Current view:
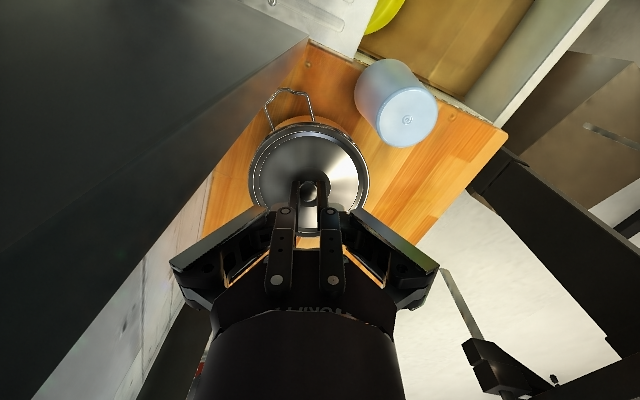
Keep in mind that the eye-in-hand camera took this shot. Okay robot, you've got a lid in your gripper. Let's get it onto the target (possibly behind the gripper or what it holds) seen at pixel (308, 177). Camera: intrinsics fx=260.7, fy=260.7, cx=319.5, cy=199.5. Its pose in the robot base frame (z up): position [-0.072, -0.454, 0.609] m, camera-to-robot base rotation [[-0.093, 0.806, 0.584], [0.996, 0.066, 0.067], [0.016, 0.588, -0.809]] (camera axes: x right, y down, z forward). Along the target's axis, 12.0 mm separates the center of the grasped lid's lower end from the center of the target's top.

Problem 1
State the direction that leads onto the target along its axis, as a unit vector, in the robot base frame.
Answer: [0.00, 0.00, -1.00]
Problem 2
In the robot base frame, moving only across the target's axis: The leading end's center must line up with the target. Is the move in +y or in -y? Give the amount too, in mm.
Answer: -y, 0.5 mm
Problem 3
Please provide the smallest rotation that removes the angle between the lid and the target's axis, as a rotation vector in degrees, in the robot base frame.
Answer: [-1, 10, 0]
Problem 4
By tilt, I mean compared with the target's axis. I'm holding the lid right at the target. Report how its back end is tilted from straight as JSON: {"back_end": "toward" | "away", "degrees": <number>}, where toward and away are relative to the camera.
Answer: {"back_end": "toward", "degrees": 10.1}
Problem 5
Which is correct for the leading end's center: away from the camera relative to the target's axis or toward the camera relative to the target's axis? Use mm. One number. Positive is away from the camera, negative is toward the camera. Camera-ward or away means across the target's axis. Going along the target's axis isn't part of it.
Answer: 0.3
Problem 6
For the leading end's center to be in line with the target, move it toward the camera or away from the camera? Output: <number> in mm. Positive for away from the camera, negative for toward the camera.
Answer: -0.3
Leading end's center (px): (309, 185)
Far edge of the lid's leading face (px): (307, 235)
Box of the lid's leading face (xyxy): [249, 124, 368, 235]
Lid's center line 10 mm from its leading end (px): (308, 190)
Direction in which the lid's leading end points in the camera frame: [-0.01, -0.44, 0.90]
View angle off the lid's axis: 22.8°
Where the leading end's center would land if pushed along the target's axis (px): (309, 178)
